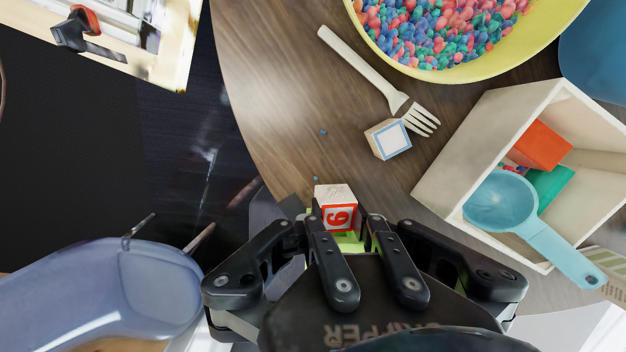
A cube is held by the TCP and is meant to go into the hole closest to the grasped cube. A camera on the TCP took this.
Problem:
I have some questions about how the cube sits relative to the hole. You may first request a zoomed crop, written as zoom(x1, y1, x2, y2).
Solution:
zoom(290, 170, 390, 270)
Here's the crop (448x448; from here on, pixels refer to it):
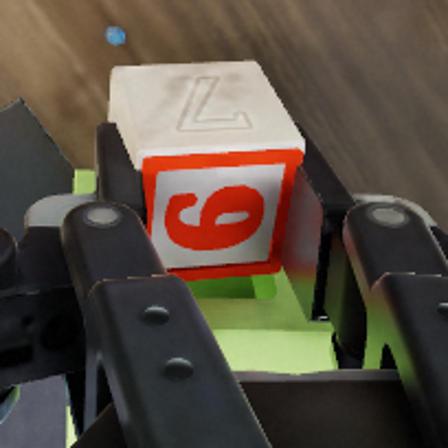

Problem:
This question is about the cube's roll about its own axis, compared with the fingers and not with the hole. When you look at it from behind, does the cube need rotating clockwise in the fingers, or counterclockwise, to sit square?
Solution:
clockwise

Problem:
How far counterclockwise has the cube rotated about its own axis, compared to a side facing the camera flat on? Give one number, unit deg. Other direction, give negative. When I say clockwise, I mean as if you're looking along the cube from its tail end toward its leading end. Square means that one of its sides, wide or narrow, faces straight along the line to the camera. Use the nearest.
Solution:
+18

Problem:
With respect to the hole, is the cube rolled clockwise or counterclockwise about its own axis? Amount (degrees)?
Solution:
8 deg counterclockwise

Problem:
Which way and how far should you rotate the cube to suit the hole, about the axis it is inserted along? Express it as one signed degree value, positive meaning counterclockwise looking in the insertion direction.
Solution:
-8°
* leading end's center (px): (188, 228)
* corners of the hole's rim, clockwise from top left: (108, 189), (252, 191), (279, 299), (110, 296)
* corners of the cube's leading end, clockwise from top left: (103, 186), (238, 177), (284, 277), (127, 289)
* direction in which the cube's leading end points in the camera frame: [-0.04, 0.89, 0.46]
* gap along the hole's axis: 2.3 mm
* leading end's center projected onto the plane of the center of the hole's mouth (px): (187, 237)
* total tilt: 1 deg
